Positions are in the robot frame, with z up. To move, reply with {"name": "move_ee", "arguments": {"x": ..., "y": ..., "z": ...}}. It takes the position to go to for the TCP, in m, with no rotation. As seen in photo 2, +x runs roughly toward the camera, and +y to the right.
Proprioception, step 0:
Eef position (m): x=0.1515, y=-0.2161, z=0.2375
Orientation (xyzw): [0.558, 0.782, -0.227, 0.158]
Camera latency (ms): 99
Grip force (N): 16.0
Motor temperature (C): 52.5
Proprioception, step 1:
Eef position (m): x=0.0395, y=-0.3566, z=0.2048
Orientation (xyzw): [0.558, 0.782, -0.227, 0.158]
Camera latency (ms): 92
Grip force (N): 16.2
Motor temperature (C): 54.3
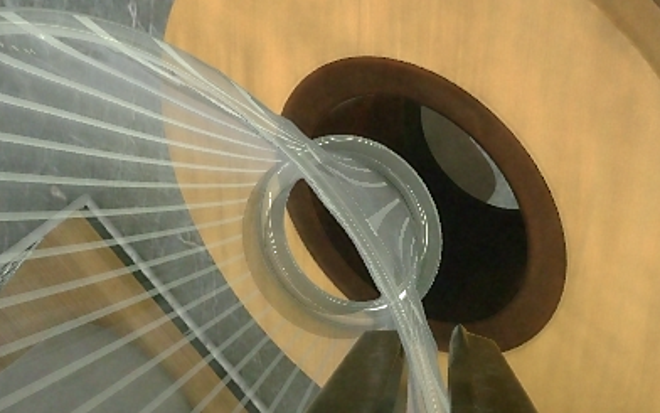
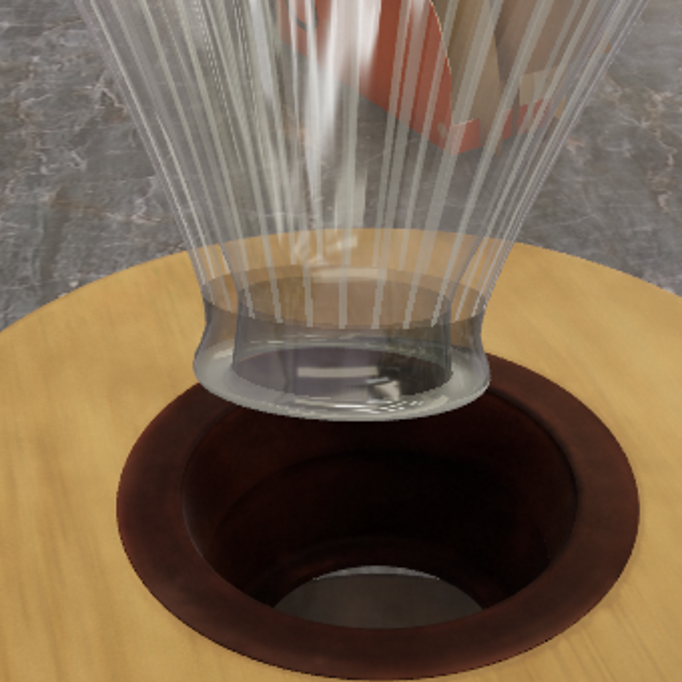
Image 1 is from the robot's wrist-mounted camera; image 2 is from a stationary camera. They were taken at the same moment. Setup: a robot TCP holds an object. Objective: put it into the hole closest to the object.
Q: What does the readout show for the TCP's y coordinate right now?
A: -0.3566 m
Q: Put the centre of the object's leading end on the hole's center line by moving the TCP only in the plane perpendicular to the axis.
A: {"name": "move_ee", "arguments": {"x": 0.0418, "y": -0.3521, "z": 0.2048}}
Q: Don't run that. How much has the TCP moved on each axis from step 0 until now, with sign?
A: x=-0.1120, y=-0.1405, z=-0.0327
